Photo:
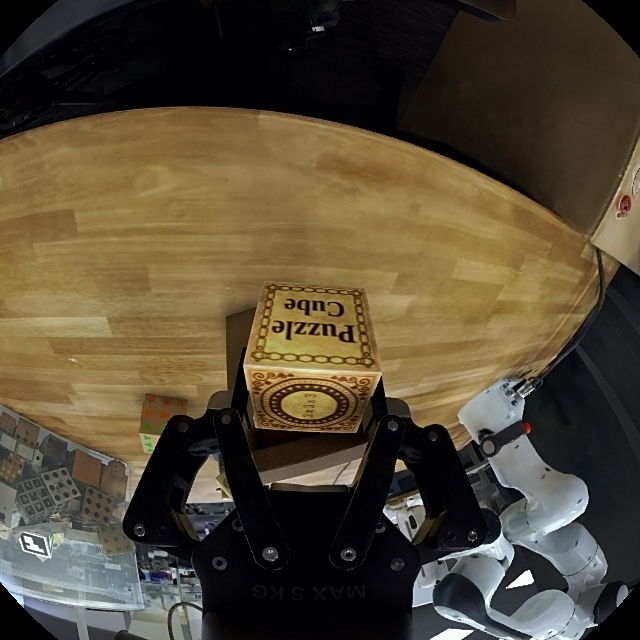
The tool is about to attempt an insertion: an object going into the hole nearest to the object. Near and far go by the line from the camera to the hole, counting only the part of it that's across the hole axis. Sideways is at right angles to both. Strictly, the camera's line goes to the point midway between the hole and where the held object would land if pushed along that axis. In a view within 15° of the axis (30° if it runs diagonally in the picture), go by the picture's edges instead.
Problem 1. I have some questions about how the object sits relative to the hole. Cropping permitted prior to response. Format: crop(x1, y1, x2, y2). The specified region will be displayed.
crop(180, 210, 460, 490)
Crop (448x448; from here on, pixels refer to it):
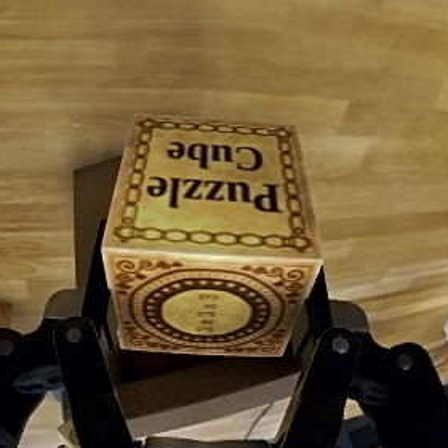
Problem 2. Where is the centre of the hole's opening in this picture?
[169, 301]
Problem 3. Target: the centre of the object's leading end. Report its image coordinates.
[203, 285]
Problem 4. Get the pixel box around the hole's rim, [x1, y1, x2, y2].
[97, 225, 260, 387]
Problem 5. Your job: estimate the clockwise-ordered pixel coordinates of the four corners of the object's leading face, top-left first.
[139, 223], [270, 231], [281, 356], [120, 349]
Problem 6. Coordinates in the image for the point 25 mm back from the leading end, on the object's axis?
[207, 245]
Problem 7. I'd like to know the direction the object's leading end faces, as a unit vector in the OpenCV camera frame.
[-0.09, 0.74, 0.67]
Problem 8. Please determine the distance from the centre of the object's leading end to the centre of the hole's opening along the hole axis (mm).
11.2
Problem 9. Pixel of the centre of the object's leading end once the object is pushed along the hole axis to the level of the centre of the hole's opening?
[209, 299]
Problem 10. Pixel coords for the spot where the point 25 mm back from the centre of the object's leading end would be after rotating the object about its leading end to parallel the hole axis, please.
[188, 249]
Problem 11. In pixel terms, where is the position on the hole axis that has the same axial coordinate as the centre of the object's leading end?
[161, 288]
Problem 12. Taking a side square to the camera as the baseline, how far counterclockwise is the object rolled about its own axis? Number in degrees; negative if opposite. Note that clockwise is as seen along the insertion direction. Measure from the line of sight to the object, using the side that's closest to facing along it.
3
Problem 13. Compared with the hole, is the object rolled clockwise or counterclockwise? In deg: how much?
14° clockwise
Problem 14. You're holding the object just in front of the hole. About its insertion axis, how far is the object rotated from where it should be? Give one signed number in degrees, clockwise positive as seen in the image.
+14°
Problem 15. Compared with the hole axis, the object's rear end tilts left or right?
Right
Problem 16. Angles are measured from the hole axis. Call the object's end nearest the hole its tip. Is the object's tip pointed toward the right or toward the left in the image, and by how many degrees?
Toward the left, 15°
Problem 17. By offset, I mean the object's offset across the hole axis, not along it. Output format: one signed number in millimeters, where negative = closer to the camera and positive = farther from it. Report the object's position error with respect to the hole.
-7.5
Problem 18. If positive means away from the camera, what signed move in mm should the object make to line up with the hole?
+7.5 mm
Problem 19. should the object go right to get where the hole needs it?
no
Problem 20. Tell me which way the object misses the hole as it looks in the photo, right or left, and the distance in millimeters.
Right, 15.2 millimeters
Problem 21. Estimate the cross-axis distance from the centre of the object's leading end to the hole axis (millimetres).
16.9
